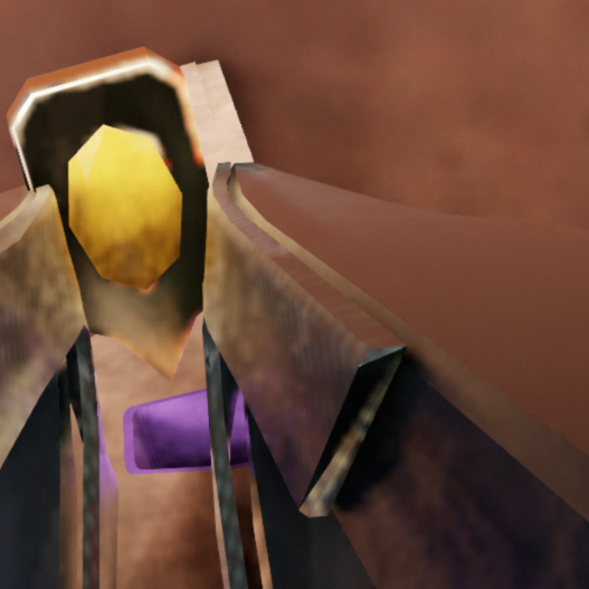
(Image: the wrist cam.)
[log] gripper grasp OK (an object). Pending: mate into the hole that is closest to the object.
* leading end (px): (168, 375)
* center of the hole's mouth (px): (241, 421)
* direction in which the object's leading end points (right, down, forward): [0.22, 0.84, 0.49]
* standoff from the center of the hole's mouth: 8 mm
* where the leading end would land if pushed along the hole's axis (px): (195, 452)

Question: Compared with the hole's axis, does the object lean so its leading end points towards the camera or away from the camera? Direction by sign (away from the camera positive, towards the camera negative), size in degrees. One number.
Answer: -3.4

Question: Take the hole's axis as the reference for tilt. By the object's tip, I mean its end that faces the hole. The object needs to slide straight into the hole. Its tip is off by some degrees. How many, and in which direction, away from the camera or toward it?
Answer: 3.4 degrees, toward the camera.

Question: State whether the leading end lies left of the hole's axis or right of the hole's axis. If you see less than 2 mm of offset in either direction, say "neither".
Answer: left

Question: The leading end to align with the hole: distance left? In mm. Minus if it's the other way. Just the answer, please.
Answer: -4

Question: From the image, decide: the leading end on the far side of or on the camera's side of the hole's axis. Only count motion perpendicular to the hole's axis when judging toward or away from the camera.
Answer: camera's side

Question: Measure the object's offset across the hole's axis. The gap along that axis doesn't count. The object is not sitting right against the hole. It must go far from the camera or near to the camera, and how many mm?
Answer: Far from the camera, by 2 mm.

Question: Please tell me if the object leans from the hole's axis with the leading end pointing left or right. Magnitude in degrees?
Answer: left, 3.9°
